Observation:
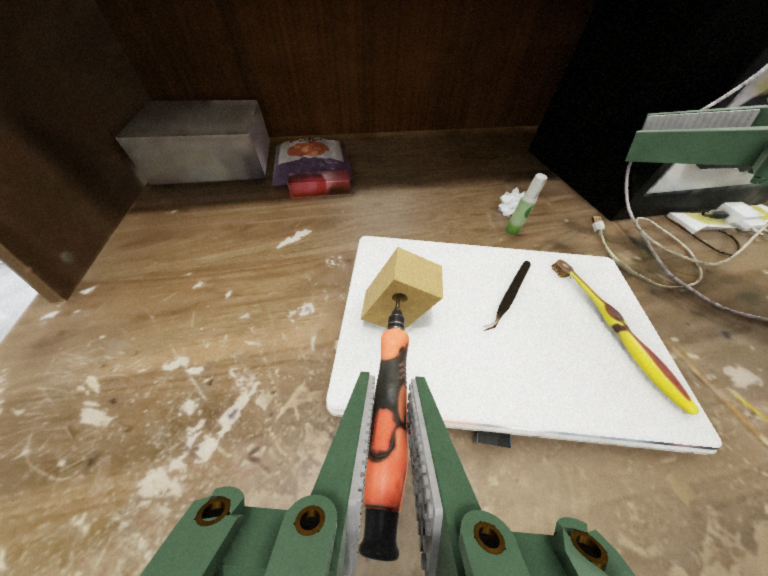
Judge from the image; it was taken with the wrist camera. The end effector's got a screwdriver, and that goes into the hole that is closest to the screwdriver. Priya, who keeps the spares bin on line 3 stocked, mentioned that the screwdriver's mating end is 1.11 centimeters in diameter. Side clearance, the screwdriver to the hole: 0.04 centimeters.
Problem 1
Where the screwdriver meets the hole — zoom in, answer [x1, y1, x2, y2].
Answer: [370, 260, 470, 360]
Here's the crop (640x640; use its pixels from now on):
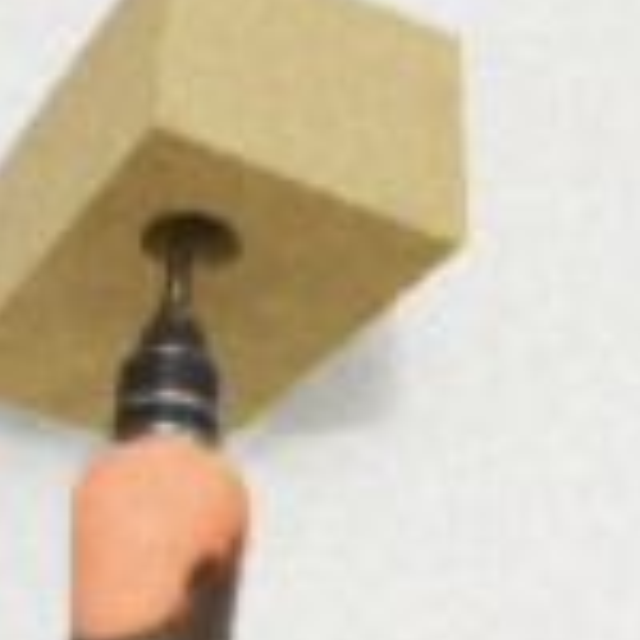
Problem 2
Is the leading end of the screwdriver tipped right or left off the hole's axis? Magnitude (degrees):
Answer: 0.9 degrees left
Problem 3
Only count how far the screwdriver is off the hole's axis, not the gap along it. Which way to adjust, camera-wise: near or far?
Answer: Far.
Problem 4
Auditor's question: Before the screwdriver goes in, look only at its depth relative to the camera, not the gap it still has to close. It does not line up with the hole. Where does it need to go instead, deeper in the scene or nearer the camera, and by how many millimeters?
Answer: Deeper in the scene, 4.3 mm
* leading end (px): x=180, y=244
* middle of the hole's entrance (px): x=191, y=243
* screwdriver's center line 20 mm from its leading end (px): x=169, y=390
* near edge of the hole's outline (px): x=194, y=212
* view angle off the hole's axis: 54.4 degrees
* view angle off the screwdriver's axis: 49.9 degrees
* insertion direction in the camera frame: [0.11, -0.79, 0.61]
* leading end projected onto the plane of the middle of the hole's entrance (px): x=183, y=220
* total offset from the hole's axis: 4.5 mm
